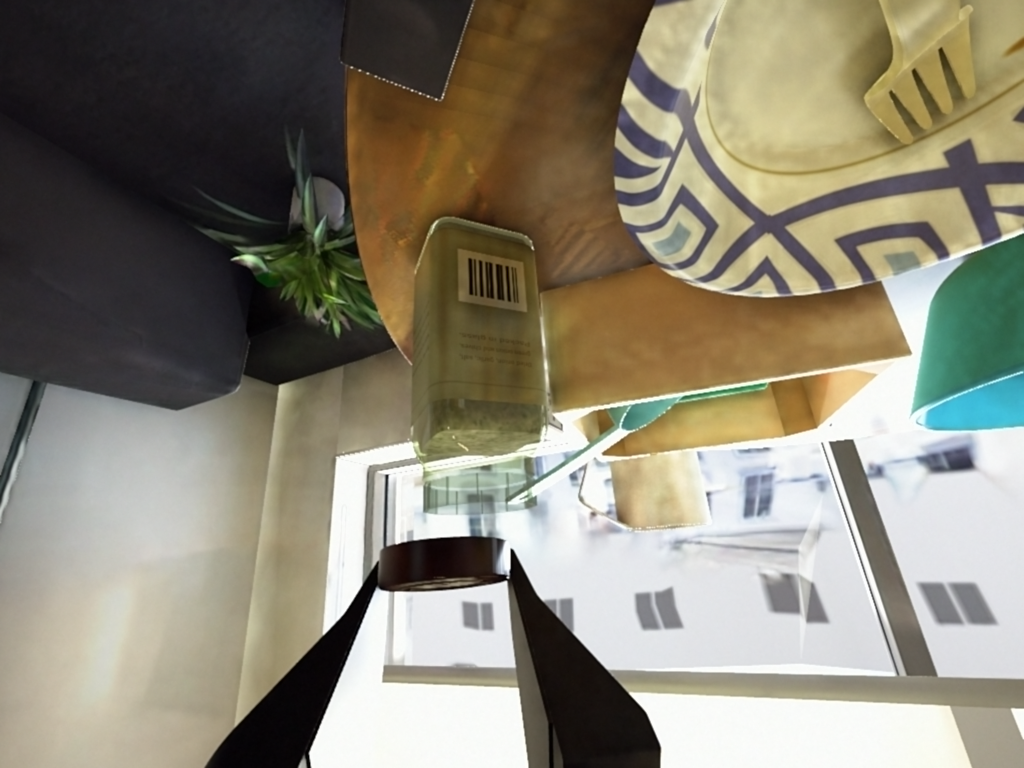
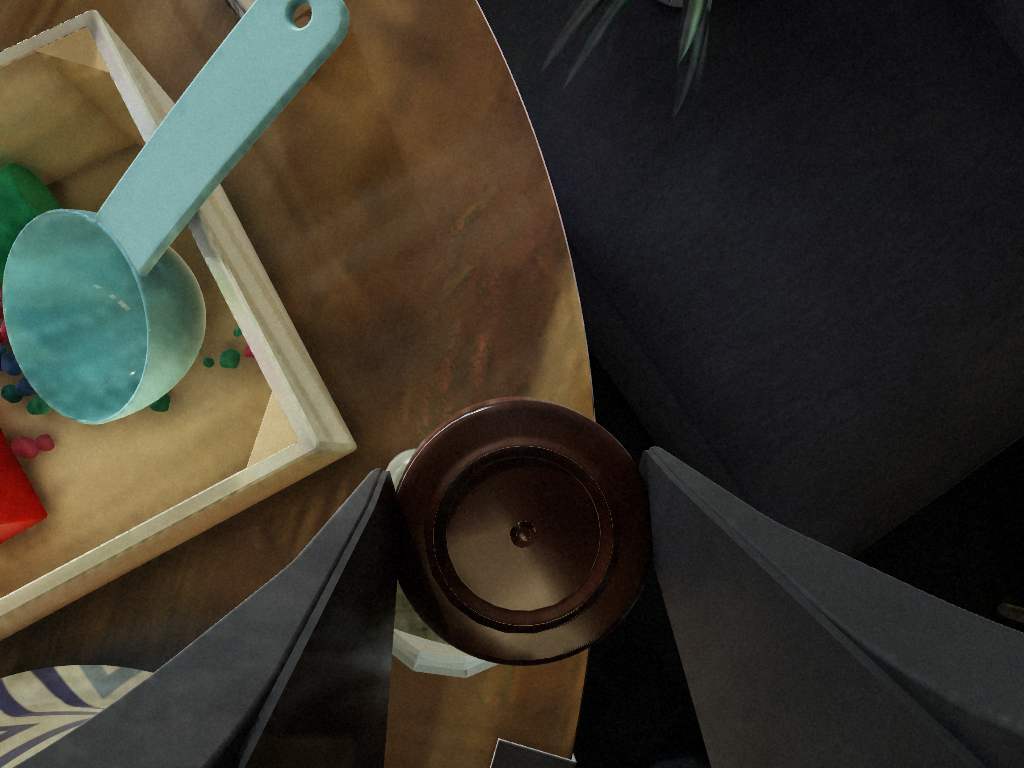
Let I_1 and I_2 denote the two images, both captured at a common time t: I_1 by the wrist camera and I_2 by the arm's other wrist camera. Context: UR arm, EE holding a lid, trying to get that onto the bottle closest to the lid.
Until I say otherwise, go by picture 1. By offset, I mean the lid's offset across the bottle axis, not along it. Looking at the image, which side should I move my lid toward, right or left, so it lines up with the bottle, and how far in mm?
Right, 12.2 mm

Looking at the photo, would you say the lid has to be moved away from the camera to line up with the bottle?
No

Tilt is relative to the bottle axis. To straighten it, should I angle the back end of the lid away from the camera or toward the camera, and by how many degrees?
Away from the camera, 7 degrees
